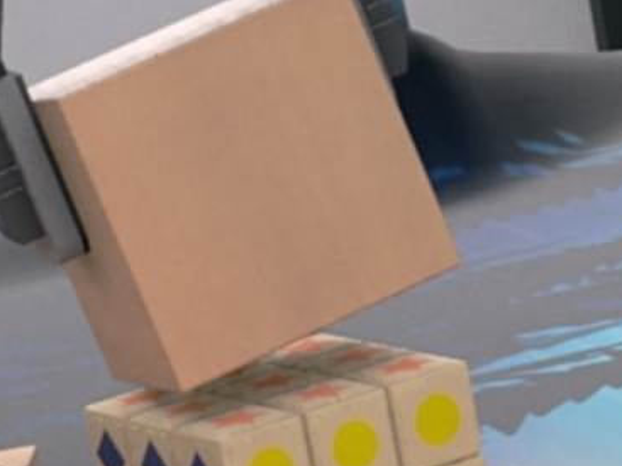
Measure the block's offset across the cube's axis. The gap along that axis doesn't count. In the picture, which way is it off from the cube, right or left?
right
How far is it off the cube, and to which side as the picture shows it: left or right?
4.3 mm to the right
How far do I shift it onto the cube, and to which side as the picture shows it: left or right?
4.3 mm to the left
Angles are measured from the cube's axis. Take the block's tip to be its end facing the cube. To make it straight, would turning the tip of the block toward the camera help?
No
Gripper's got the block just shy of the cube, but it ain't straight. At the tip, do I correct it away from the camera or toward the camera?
Away
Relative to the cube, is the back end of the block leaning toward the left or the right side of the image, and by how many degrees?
Toward the left side, 12.2 degrees
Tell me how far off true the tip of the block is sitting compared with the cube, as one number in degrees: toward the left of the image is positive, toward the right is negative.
-12.2°
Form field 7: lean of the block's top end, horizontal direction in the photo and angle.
Left, 12.2°
